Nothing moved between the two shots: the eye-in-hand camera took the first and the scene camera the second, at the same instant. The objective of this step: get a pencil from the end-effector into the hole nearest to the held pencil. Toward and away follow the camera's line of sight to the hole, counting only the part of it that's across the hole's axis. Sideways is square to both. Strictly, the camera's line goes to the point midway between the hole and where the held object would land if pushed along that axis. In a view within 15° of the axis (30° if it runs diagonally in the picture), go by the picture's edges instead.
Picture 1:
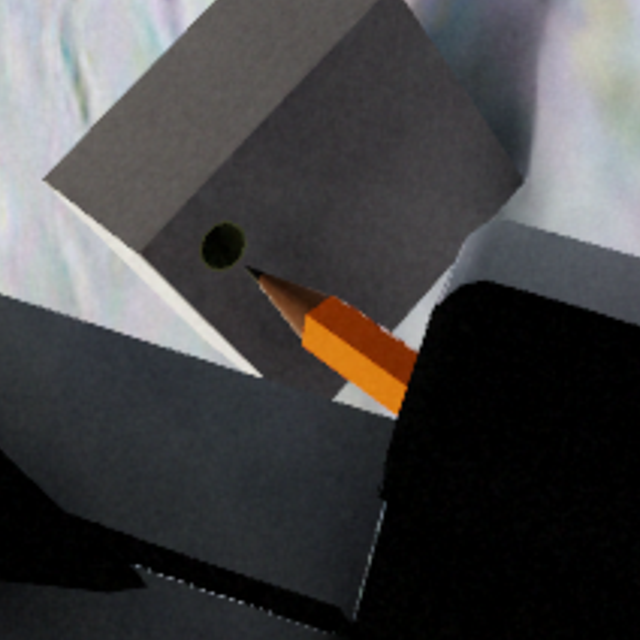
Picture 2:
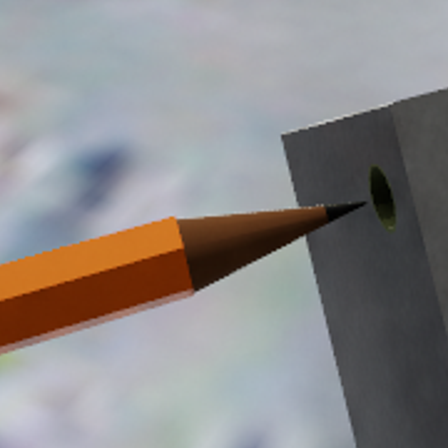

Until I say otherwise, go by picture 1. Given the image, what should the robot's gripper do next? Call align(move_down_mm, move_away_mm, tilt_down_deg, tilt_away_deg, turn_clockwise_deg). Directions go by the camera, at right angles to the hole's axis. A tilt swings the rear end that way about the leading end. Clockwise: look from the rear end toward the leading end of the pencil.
align(-0.5, -4.6, -1, -7, 0)
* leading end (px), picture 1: [246, 266]
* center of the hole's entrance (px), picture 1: [223, 246]
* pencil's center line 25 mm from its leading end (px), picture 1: [369, 355]
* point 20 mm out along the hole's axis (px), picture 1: [307, 302]
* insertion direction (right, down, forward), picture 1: [-0.54, -0.32, 0.78]
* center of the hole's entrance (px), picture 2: [382, 197]
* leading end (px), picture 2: [366, 202]
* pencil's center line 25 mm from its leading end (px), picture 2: [90, 283]
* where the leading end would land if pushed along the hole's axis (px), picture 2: [367, 202]
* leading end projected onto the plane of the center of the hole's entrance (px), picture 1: [245, 266]
